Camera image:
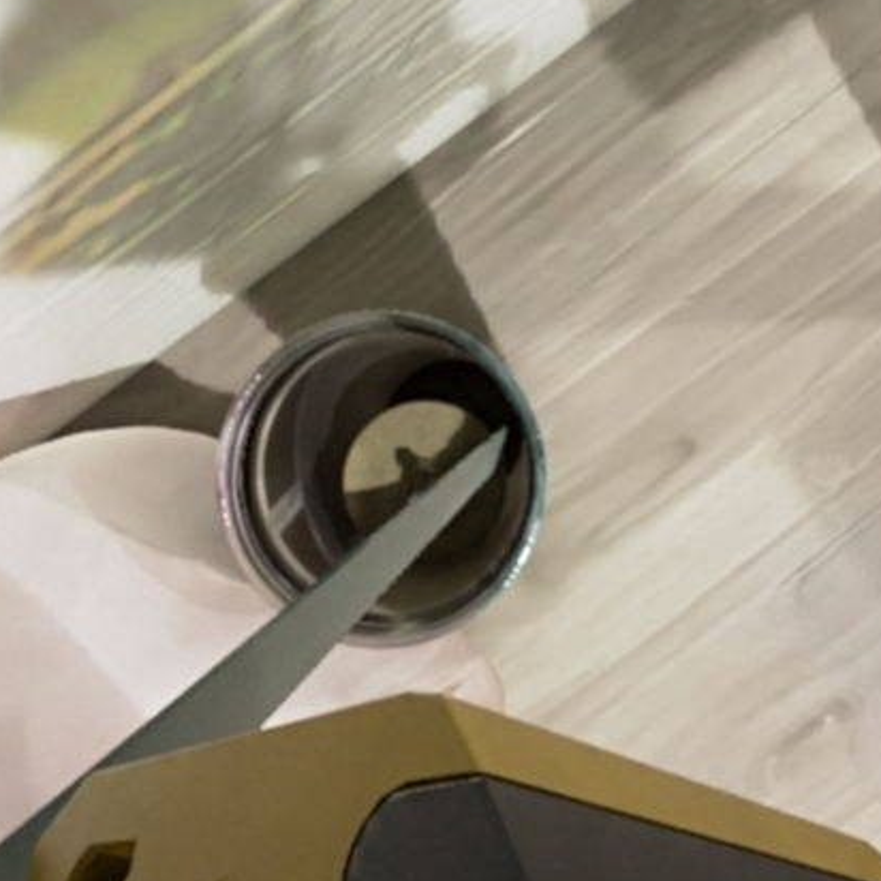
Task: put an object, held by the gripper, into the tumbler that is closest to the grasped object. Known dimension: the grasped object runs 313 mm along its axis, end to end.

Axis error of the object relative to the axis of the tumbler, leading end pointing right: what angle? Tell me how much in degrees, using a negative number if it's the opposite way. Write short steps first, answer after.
Leading end at (500, 445)
50 mm back along its center line: (478, 466)
If it were straight, that would be at (480, 465)
The difference has a component of 2.0 px left
At about 4.34 px/mm, that's 2.0 / 4.34 = 0.5 mm
Its rear end leans asin(0.5 / 50) = 1° that way, so its leading end points right
So: 1
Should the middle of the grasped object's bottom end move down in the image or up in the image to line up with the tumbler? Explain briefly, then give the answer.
Leading end at (500, 445), tumbler at (378, 478)
Gap along the axis ≈ 4.0 mm
Pushed straight in, it lands at (501, 444)
Its miss has a component of 34.9 px up in the image
Scale that way ≈ 3.67 px/mm
Offset = 34.9 / 3.67 = 9.5 mm
So: down
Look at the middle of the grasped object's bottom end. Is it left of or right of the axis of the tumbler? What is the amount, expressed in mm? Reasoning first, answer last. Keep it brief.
Leading end at (500, 445), tumbler at (378, 478)
Gap along the axis ≈ 4.0 mm
Pushed straight in, it lands at (501, 444)
Its miss has a component of 123.2 px right
Scale that way ≈ 3.59 px/mm
Offset = 123.2 / 3.59 = 34.3 mm
So: 34.3 mm right
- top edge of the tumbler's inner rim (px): (380, 318)
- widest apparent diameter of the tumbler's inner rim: 321 px
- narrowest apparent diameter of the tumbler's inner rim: 312 px
